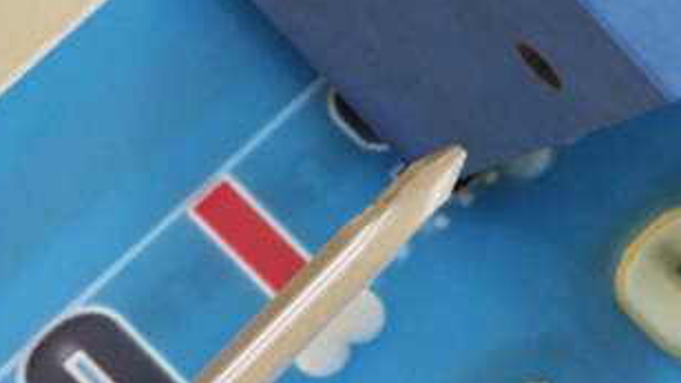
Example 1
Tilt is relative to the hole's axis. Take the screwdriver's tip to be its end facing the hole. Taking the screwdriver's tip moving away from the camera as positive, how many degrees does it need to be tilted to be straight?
6°
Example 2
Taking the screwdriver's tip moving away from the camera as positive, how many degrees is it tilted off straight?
-6°
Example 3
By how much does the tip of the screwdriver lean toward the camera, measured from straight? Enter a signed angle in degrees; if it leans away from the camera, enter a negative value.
6°
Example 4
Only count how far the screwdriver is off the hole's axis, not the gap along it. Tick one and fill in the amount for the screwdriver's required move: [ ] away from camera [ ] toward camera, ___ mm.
Away from camera, 4.3 mm
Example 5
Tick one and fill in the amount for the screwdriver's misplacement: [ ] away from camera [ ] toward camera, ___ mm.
Toward camera, 4.3 mm
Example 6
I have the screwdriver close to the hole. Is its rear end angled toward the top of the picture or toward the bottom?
Bottom
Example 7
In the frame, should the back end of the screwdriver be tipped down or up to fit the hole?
up
